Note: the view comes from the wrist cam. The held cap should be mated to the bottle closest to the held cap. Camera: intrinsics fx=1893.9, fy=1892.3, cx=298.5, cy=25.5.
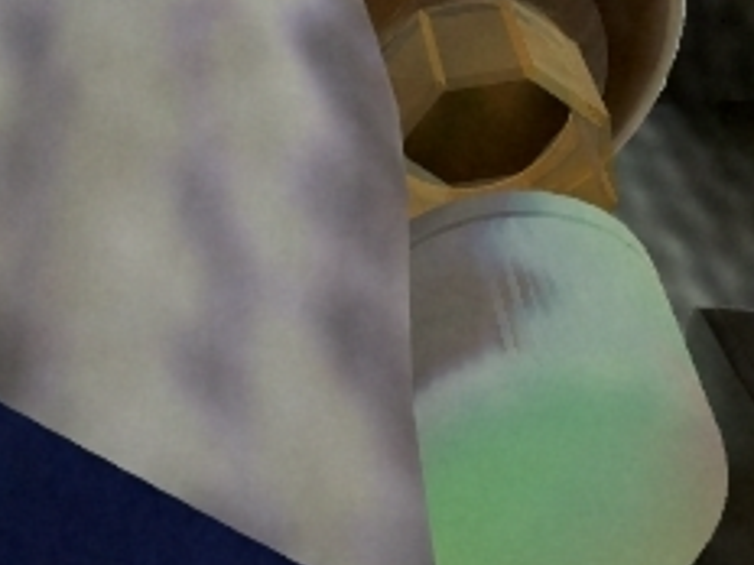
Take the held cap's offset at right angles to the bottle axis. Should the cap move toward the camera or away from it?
toward
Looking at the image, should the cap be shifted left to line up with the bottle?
No
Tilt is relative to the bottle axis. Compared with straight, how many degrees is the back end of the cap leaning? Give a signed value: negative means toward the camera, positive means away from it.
+12°
